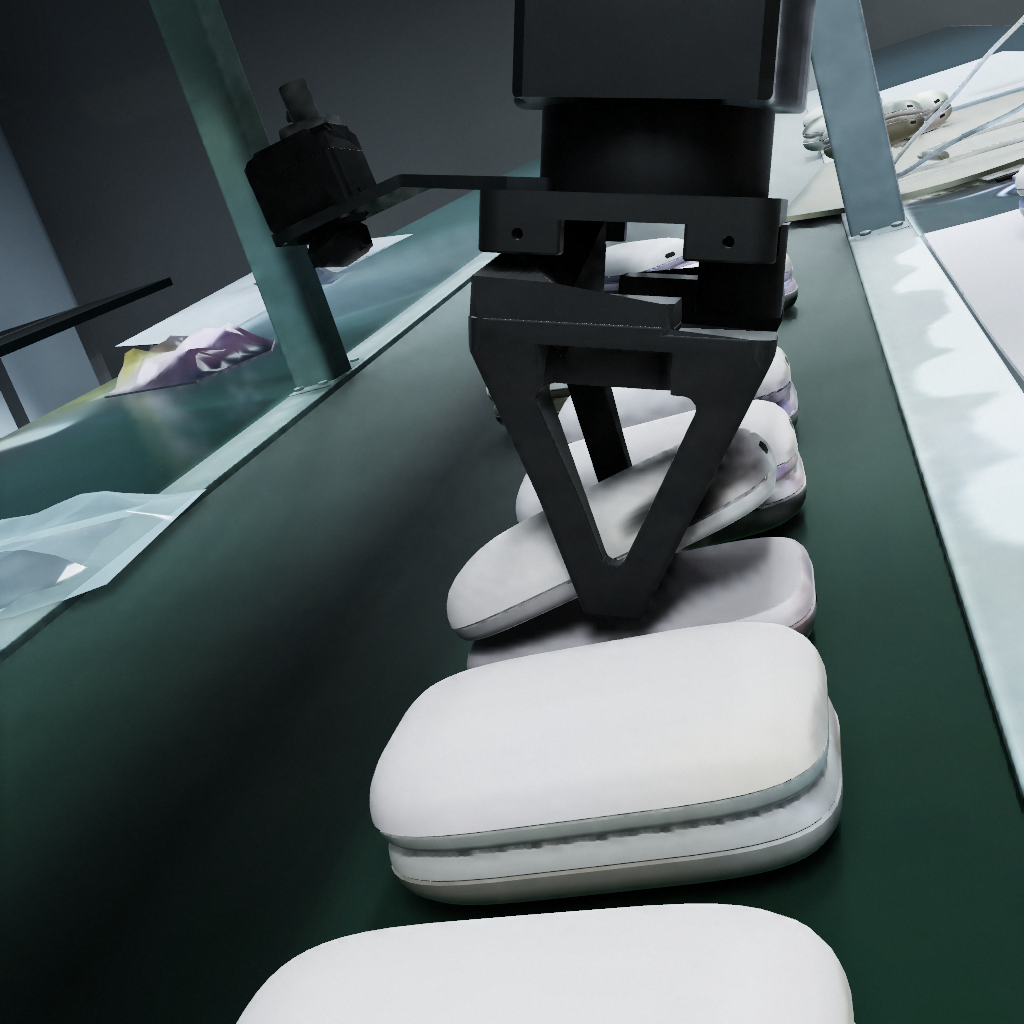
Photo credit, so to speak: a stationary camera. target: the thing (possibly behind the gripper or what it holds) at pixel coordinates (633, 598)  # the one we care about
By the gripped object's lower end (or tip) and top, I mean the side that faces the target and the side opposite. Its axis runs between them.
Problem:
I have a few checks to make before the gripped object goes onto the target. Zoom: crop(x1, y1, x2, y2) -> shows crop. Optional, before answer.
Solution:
crop(230, 320, 830, 920)
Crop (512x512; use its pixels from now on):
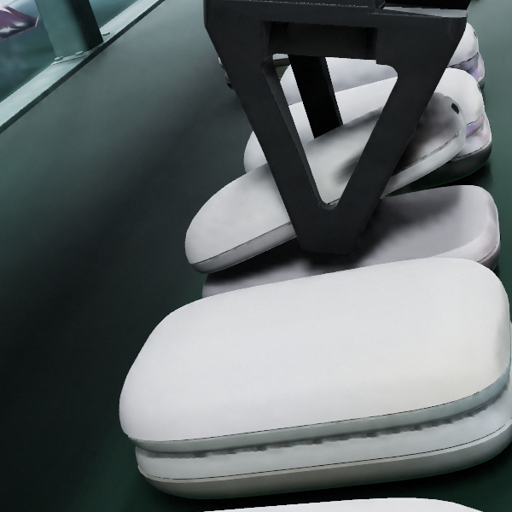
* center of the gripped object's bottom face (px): (333, 200)
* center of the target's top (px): (344, 237)
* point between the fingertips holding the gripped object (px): (340, 222)
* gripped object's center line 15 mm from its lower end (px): (311, 159)
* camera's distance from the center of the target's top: 32.3 cm
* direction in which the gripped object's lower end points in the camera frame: [0.48, 0.87, 0.11]
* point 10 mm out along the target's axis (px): (336, 209)
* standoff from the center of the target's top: 12.3 mm
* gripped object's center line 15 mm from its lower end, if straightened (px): (320, 157)
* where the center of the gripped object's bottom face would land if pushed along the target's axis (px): (344, 234)
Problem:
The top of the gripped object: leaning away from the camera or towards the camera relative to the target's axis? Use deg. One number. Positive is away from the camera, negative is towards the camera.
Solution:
10
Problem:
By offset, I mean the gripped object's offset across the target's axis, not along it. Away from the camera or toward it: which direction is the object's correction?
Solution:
Toward the camera.
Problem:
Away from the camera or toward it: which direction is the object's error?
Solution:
Away from the camera.
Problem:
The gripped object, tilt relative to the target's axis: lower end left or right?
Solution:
right
